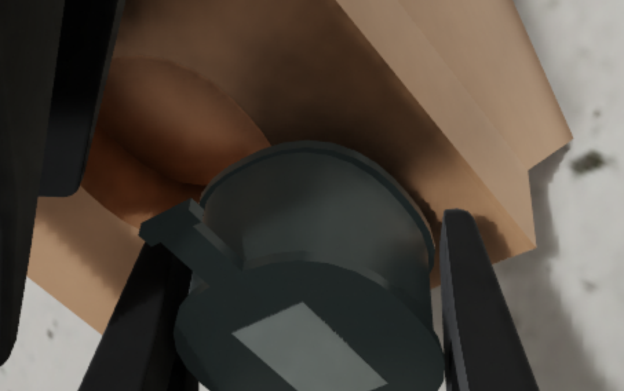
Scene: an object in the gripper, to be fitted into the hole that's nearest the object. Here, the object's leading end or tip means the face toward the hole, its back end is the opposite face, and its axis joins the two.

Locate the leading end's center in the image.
(318, 233)
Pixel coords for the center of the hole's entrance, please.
(165, 156)
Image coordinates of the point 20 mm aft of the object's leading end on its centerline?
(312, 356)
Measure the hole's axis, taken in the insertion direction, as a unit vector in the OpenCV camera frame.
[0.05, -0.60, 0.80]
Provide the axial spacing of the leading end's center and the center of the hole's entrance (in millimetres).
7.6 mm
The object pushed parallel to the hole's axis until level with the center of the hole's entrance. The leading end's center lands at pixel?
(323, 194)
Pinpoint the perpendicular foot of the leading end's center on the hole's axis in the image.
(152, 194)
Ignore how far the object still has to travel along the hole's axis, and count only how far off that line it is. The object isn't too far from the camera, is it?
Yes, it is.
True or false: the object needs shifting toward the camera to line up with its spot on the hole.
True
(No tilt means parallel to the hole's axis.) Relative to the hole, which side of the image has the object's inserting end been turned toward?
Left
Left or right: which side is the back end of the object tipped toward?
Right
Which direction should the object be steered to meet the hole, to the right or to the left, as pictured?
It should be steered to the left.
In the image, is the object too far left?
No
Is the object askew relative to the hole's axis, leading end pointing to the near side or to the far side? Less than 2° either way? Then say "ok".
ok
